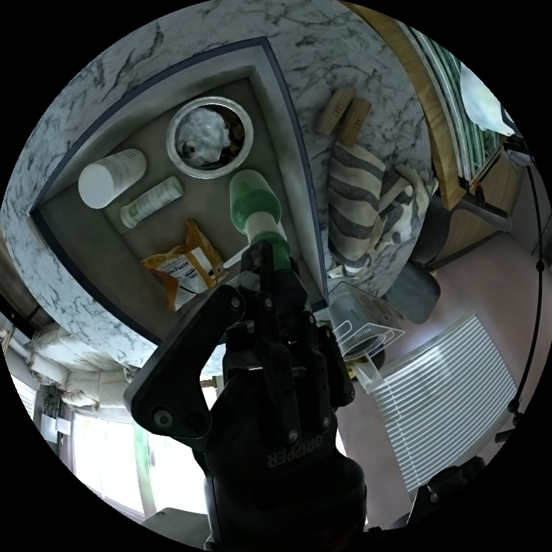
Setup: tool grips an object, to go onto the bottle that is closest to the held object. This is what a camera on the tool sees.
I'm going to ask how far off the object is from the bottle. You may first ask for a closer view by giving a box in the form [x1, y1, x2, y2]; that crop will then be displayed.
[220, 230, 320, 330]
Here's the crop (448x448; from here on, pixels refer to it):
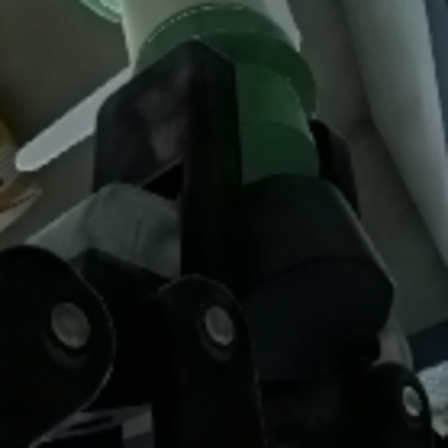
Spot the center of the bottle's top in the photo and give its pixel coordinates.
[248, 181]
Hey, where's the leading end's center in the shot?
[269, 240]
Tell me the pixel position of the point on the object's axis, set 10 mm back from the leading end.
[294, 295]
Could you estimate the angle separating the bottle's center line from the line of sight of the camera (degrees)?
43°
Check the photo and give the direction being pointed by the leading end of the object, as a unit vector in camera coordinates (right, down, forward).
[-0.28, -0.65, 0.71]
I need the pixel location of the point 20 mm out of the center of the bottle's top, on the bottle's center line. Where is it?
[285, 291]
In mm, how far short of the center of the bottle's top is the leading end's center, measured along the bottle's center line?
9.3 mm
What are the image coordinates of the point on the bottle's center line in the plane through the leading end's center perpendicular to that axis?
[264, 228]
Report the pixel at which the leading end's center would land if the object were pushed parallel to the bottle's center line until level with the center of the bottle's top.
[253, 192]
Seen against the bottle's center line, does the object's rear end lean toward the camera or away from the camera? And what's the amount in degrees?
0°
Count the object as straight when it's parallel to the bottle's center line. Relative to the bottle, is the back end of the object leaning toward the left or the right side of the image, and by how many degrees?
Toward the right side, 4 degrees
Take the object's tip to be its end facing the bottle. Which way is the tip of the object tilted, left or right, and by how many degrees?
Left, 4 degrees
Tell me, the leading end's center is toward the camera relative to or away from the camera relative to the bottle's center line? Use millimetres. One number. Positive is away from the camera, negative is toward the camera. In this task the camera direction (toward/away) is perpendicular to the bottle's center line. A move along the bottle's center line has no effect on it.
2.3
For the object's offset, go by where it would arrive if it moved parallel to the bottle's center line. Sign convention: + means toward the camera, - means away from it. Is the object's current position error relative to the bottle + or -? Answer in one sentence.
The error is -.
